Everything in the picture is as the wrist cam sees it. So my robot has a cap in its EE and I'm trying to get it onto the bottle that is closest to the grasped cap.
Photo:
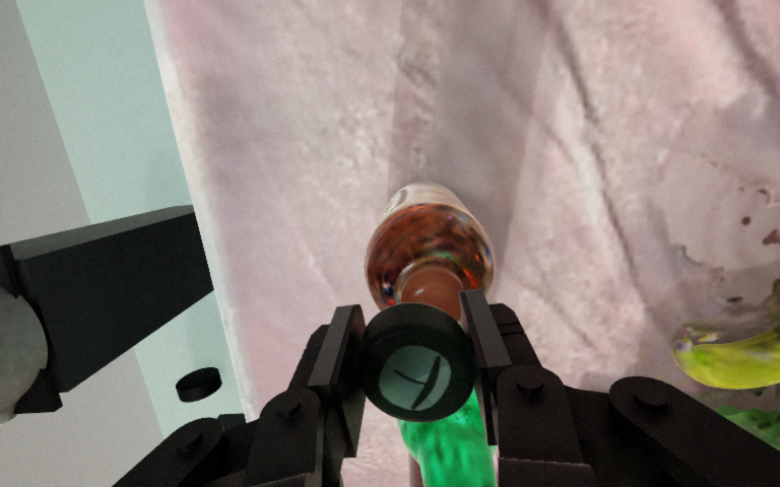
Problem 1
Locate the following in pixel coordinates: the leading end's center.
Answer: (414, 345)
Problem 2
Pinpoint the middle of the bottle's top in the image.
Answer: (433, 307)
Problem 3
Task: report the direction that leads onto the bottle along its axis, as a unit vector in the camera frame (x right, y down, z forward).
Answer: [0.05, -0.23, 0.97]
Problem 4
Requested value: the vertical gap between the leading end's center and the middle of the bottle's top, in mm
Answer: 36 mm
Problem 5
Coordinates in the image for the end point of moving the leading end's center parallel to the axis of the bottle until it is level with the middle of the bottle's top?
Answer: (413, 299)
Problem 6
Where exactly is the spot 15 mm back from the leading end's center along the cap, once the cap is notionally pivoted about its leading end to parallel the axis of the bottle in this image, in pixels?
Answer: (414, 374)
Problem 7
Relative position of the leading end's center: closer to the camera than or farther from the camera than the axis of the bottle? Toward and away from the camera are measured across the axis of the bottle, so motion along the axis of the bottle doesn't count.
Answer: Closer
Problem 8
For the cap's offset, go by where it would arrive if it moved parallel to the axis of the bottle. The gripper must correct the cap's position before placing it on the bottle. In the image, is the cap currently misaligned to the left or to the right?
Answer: To the left
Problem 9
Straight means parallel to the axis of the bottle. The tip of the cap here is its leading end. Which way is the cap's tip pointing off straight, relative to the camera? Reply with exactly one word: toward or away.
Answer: toward
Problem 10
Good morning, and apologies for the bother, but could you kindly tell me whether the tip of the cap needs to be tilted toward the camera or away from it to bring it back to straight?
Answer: Away
